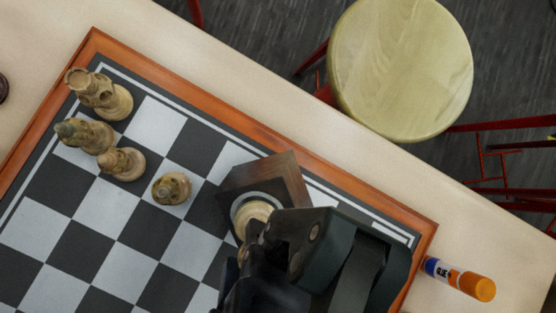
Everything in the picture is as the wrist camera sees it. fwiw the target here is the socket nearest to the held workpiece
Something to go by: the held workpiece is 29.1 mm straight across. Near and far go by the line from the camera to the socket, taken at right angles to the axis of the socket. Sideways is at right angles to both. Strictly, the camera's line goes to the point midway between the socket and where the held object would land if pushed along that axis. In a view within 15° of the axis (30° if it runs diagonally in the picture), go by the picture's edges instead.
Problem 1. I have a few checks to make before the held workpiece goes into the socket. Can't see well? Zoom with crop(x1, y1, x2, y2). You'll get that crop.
crop(200, 150, 300, 250)
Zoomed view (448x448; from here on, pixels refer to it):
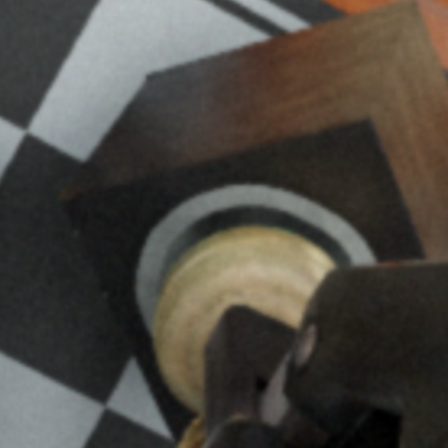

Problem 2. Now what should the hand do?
Tilt the held workpiece's tail end 11° to the left and 11° away from the viewer, pivoting on its leading end. Move the held workpiece 1.5 mm away from the viewer. Then guide it straight in.

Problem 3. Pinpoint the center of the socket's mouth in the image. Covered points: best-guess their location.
(260, 300)

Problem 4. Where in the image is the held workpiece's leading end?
(253, 310)

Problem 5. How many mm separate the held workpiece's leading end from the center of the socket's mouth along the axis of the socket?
5.4 mm

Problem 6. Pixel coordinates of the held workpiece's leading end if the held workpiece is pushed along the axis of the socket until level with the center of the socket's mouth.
(261, 291)

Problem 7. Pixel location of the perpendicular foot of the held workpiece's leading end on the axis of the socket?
(252, 319)

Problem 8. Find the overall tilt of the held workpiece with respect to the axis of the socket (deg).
16°
